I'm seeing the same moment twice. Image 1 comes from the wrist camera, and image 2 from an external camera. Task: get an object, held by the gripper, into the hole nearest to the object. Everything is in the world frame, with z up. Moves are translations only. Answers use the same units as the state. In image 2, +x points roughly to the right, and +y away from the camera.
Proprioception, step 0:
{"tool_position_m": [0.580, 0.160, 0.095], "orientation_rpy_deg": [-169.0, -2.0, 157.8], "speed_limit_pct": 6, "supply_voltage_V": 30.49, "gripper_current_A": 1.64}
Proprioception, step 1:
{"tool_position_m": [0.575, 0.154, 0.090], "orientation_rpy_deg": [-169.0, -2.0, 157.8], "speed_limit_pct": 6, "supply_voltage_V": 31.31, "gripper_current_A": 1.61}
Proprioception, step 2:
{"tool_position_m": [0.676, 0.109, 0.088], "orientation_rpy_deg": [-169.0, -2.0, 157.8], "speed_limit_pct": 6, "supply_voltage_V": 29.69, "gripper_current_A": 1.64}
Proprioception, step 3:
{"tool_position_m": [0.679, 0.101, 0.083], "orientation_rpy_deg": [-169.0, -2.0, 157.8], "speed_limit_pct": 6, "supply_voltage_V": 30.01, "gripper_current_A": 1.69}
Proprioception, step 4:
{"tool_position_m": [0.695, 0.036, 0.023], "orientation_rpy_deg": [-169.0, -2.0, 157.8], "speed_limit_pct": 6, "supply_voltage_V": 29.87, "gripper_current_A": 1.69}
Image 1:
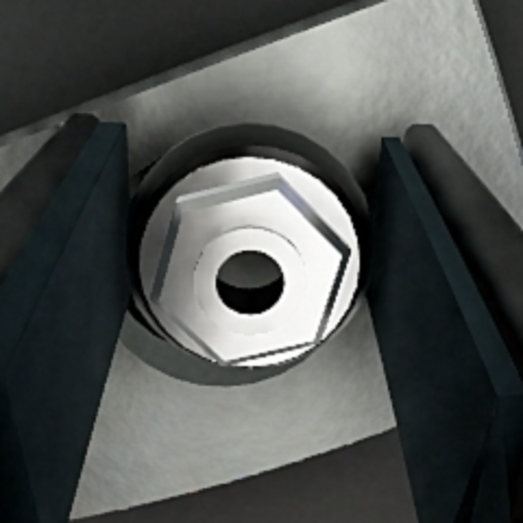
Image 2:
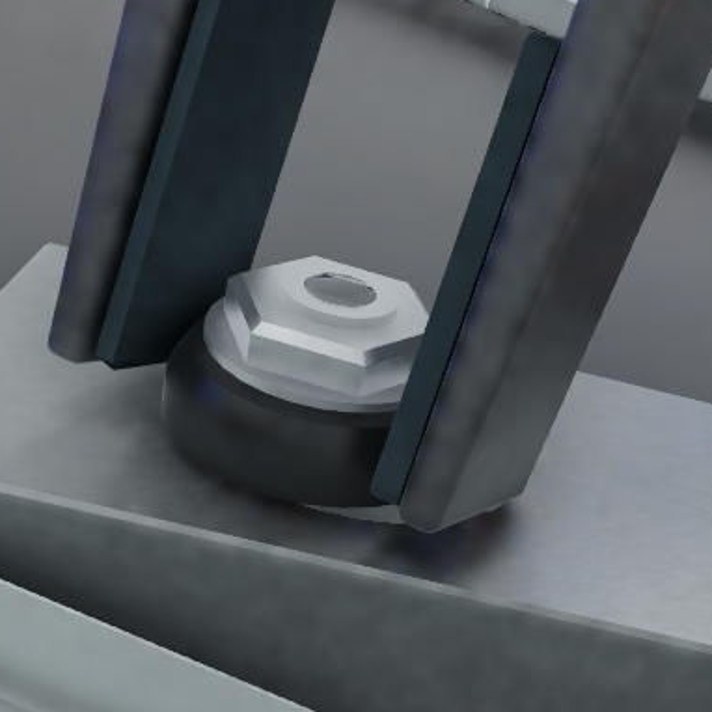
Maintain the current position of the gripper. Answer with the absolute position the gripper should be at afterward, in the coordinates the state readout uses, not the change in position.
[0.695, 0.036, 0.023]
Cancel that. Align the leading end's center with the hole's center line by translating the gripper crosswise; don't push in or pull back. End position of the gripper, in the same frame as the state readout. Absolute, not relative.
[0.700, 0.039, 0.023]
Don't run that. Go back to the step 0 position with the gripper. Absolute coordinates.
[0.580, 0.160, 0.095]
